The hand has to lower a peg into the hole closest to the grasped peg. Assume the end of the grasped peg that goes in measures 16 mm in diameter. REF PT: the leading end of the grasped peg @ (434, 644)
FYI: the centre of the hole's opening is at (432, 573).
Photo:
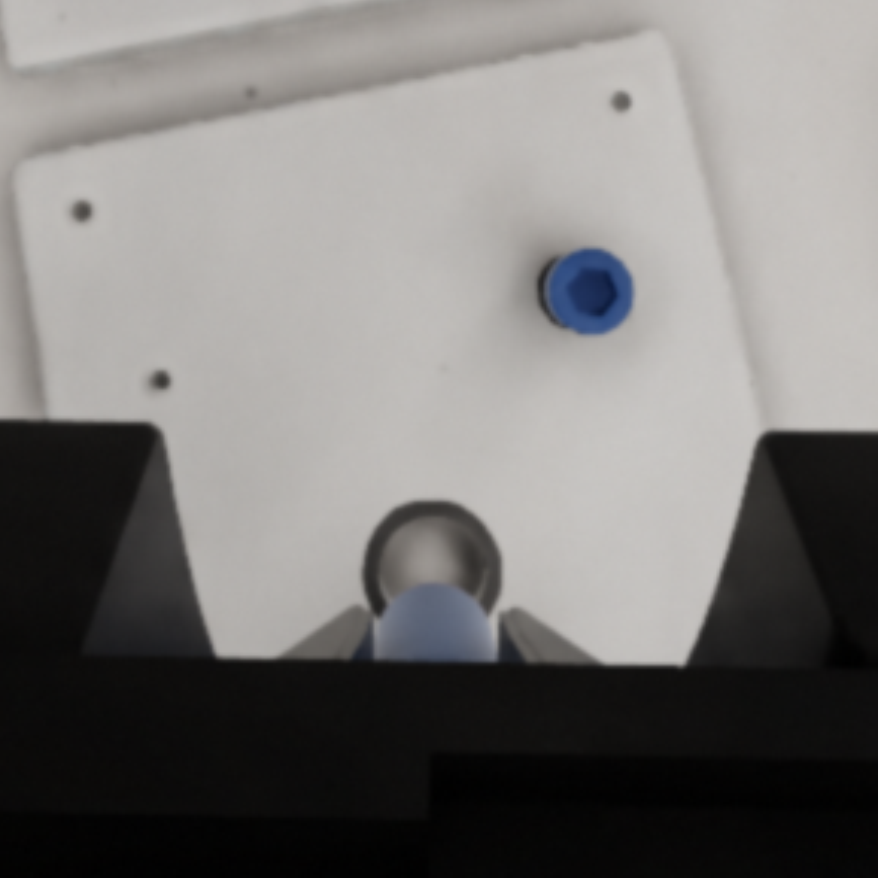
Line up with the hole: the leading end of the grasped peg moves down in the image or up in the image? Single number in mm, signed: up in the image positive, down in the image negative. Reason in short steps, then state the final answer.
Leading end at (434, 644), hole at (432, 573)
Gap along the axis ≈ 30.5 mm
Pushed straight in, it lands at (430, 593)
Its miss has a component of 20.6 px down in the image
Scale that way ≈ 6.72 px/mm
Offset = 20.6 / 6.72 = 3.1 mm
Answer: 3.1
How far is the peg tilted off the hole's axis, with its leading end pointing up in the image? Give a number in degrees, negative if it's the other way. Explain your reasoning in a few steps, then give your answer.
Leading end at (434, 644)
10 mm back along its center line: (434, 663)
If it were straight, that would be at (435, 665)
The difference has a component of 1.6 px up in the image
At about 8.39 px/mm, that's 1.6 / 8.39 = 0.2 mm
Its tail end leans asin(0.2 / 10) = 1° that way, so its leading end points down in the image
Answer: -1
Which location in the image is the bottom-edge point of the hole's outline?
(433, 631)
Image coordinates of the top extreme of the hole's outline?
(432, 515)
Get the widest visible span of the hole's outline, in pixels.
115
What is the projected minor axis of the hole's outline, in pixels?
108
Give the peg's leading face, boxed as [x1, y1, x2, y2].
[374, 581, 493, 708]
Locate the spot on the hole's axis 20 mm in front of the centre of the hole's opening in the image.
(435, 602)
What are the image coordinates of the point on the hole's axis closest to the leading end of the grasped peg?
(436, 620)
